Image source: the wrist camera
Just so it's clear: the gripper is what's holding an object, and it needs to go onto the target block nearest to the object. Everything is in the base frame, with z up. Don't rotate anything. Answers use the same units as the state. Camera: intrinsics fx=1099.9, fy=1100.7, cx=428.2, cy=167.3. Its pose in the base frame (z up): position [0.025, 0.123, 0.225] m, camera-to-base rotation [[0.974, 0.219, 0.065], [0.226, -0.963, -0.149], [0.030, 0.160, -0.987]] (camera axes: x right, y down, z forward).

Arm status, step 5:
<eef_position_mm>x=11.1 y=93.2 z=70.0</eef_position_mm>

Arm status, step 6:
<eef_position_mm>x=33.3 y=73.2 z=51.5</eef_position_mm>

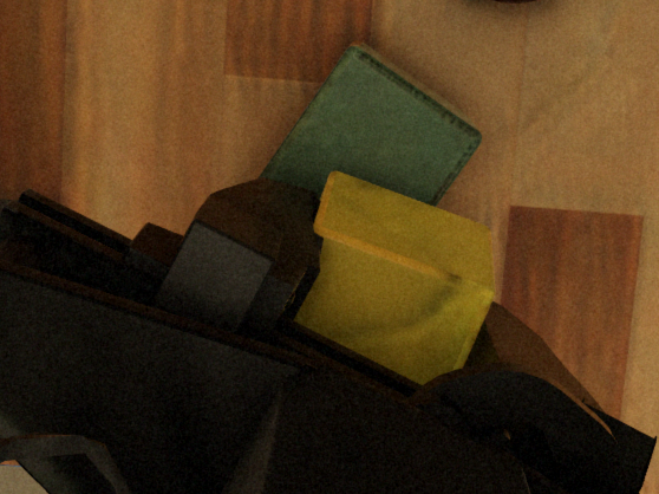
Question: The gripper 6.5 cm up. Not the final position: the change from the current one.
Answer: x=0.0 y=0.0 z=65.0

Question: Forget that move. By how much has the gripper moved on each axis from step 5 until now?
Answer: x=22.2 y=-20.0 z=-18.5
